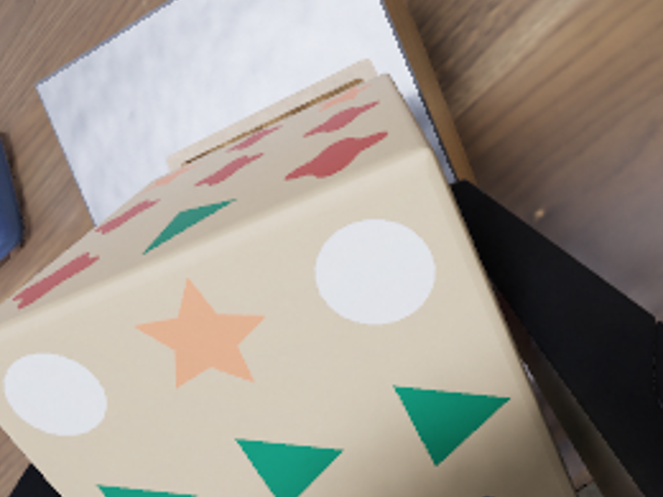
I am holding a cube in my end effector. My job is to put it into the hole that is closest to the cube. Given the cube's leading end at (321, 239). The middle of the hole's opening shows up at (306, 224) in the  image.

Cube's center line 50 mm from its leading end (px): (294, 418)
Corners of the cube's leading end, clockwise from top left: (150, 180), (388, 69), (484, 295), (269, 372)
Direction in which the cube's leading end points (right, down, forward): [0.05, -0.33, 0.94]
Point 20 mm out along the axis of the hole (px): (277, 243)
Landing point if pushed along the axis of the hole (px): (341, 222)
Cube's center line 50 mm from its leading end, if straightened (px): (201, 339)
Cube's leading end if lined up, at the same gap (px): (281, 240)
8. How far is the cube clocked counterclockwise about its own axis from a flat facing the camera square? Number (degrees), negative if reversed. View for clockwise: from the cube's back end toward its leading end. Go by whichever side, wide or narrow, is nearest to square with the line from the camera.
33
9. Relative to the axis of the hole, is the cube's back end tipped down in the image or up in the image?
Down
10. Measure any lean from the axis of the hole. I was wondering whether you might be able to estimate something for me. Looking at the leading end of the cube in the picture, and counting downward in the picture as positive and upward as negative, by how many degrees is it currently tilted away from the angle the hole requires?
-12°
